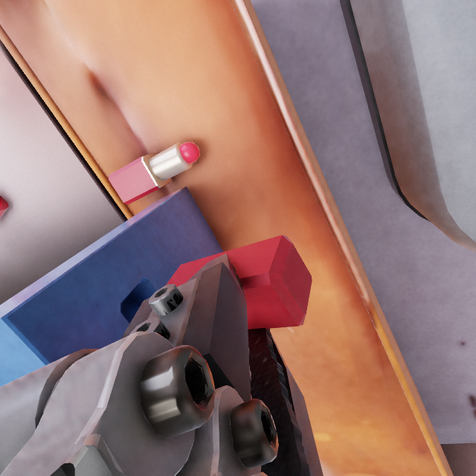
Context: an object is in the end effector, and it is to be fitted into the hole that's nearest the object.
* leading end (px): (186, 298)
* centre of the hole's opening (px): (147, 310)
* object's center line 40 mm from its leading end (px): (278, 281)
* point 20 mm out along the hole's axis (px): (186, 297)
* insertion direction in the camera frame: [-0.87, 0.34, 0.35]
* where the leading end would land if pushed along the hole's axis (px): (146, 311)

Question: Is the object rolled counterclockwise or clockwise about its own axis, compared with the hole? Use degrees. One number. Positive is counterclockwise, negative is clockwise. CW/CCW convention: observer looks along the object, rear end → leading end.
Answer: 7

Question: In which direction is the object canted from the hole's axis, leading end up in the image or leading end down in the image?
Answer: up

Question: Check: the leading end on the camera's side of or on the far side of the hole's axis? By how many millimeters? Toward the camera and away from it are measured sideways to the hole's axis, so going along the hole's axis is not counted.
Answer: camera's side, 0.7 mm

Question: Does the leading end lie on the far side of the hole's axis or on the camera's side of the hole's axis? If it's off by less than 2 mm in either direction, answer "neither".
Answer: neither

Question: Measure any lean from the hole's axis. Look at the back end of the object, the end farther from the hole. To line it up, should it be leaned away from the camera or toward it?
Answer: Away

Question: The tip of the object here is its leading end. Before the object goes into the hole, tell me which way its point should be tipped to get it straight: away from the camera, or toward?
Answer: Toward

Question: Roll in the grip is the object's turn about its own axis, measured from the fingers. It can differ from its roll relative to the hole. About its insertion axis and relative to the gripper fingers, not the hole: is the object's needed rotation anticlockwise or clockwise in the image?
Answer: clockwise
